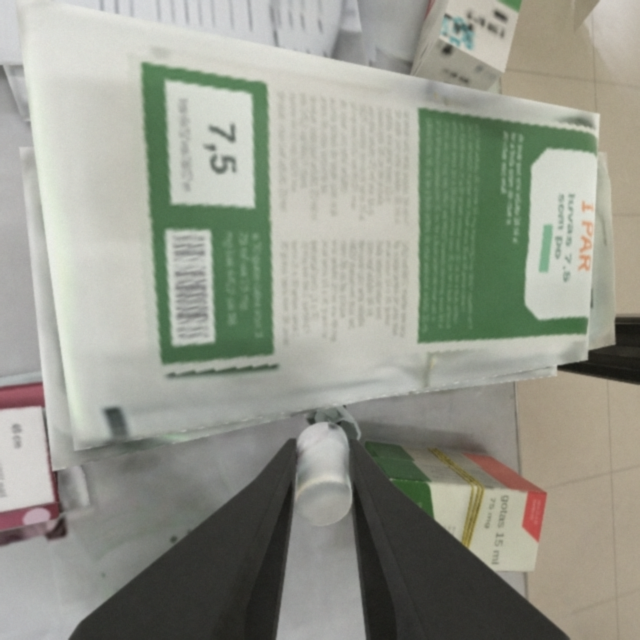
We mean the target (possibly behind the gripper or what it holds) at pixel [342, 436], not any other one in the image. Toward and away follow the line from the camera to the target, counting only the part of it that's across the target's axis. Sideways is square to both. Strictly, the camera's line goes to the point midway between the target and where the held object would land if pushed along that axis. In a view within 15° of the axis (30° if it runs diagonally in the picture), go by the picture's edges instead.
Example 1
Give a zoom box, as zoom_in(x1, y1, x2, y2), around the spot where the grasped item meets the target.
zoom_in(220, 370, 380, 530)
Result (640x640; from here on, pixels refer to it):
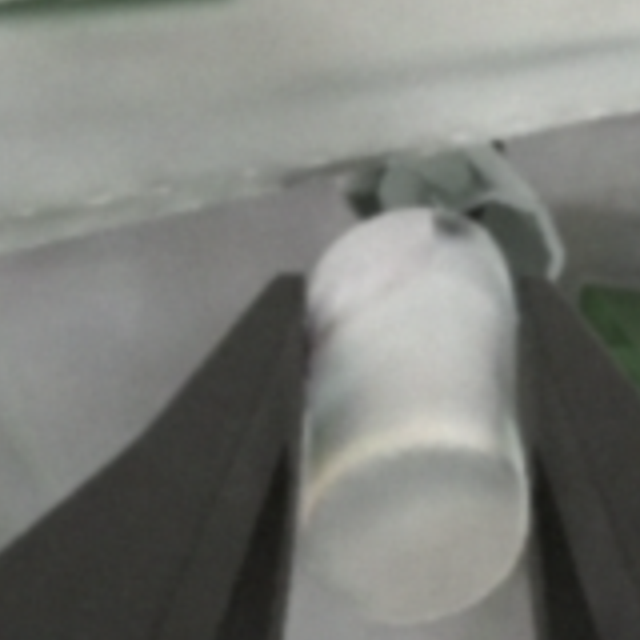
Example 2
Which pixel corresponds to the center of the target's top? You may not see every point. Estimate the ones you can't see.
[491, 264]
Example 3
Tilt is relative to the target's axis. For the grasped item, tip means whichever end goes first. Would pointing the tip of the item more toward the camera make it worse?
Yes
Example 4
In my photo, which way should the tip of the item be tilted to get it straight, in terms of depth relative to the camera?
Away from the camera
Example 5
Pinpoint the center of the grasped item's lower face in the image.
[407, 292]
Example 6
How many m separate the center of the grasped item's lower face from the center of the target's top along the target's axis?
0.0039 m
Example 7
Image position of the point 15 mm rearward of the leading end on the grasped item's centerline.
[411, 397]
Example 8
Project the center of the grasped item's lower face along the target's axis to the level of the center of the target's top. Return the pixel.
[400, 275]
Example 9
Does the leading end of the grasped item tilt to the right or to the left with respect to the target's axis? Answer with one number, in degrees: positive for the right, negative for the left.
14
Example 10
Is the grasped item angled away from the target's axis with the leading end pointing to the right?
Yes
